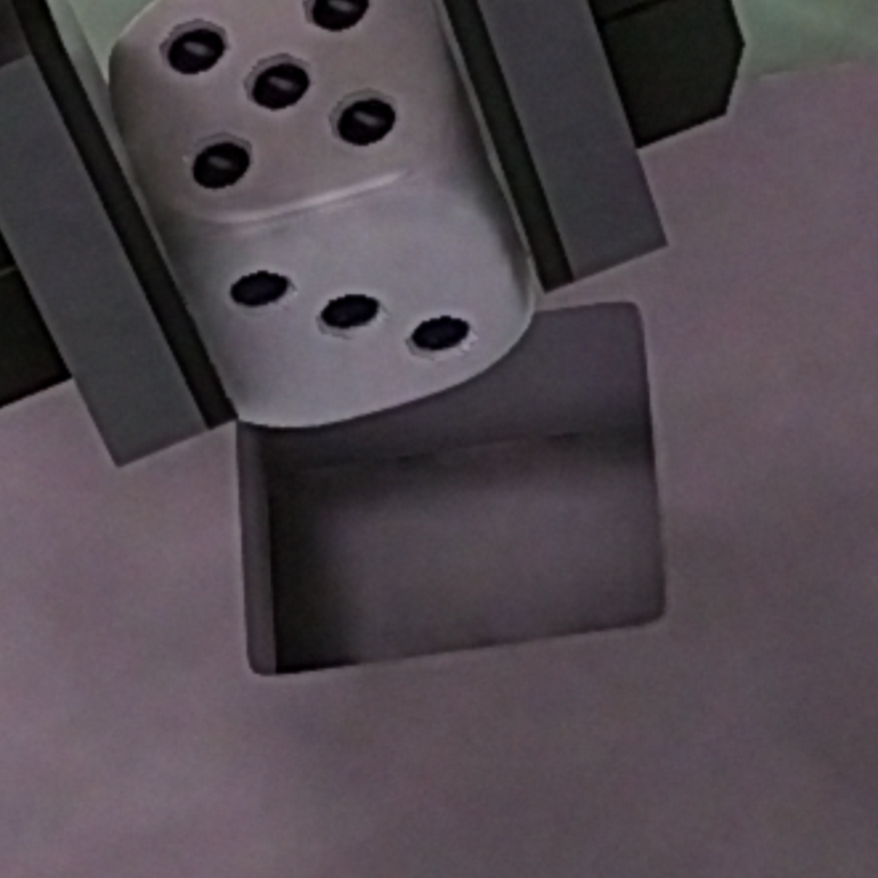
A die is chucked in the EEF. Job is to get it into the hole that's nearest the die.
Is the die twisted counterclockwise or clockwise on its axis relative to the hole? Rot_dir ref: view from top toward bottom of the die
counterclockwise
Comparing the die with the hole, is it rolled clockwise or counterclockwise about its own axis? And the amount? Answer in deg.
7.0° counterclockwise
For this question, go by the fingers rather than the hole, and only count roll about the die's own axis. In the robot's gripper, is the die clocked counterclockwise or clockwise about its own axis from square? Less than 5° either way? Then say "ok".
clockwise
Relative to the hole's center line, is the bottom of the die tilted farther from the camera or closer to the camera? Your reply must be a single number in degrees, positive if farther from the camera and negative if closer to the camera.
2.4
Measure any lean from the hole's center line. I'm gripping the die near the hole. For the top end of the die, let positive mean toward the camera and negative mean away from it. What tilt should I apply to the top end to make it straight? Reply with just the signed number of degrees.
-2.4
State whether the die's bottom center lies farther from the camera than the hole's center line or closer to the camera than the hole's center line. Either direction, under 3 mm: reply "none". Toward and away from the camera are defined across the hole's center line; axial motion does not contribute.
closer
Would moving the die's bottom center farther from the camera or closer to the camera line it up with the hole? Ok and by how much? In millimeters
4.1 mm farther
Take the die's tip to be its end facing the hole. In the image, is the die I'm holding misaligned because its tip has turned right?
Yes
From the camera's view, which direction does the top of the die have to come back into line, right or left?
Right
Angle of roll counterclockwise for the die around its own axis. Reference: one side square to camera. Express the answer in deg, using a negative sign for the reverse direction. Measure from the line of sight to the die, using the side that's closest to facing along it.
-7.7
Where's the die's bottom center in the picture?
[363, 284]
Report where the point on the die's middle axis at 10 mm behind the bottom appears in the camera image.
[315, 169]
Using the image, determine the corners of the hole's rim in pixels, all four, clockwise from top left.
[231, 355], [641, 296], [668, 622], [247, 680]
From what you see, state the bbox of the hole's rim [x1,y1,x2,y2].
[231, 296, 668, 680]
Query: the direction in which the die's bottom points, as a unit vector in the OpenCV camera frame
[0.29, 0.58, 0.76]
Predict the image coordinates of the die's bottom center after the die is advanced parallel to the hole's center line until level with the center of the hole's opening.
[434, 550]
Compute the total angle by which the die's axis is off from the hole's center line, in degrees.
5.4
